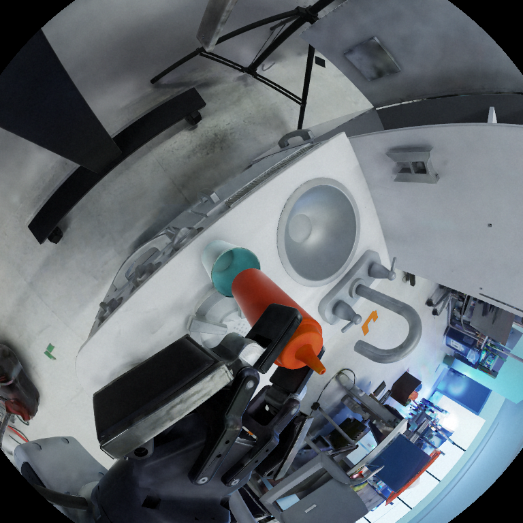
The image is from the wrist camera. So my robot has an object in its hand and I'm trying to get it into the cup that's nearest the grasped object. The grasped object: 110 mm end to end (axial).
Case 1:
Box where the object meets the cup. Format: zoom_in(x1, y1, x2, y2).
zoom_in(140, 190, 340, 390)
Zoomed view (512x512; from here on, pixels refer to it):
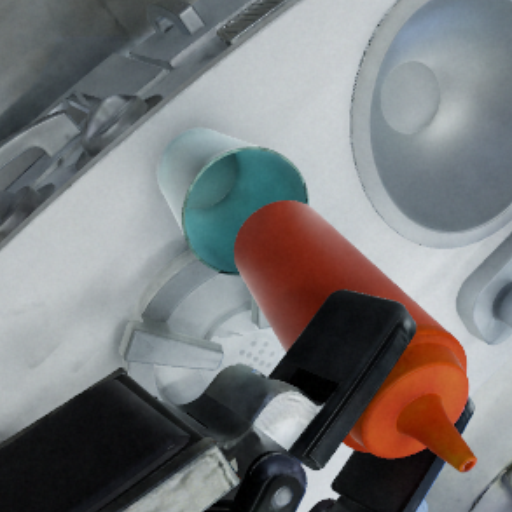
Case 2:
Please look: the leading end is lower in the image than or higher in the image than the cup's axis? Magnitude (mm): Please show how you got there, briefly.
Leading end at (281, 245), cup at (248, 213)
Gap along the axis ≈ 9.4 mm
Pushed straight in, it lands at (270, 236)
Its miss has a component of 26.5 px toward the bottom of the picture
Scale that way ≈ 2.66 px/mm
Offset = 26.5 / 2.66 = 10.0 mm
So: lower, 10.0 mm
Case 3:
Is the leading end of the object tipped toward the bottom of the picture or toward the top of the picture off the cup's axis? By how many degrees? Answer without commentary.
up, 3°
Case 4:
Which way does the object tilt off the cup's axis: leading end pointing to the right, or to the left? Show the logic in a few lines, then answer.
Leading end at (281, 245)
50 mm back along its center line: (341, 320)
If it were straight, that would be at (353, 308)
The difference has a component of 12.5 px to the left
At about 3.33 px/mm, that's 12.5 / 3.33 = 3.8 mm
Its tail end leans asin(3.8 / 50) = 4° that way, so its leading end points to the right
So: right
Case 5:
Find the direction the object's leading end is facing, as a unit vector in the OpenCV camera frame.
[-0.37, -0.31, 0.88]
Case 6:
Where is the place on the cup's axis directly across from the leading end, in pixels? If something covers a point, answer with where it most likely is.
(257, 222)
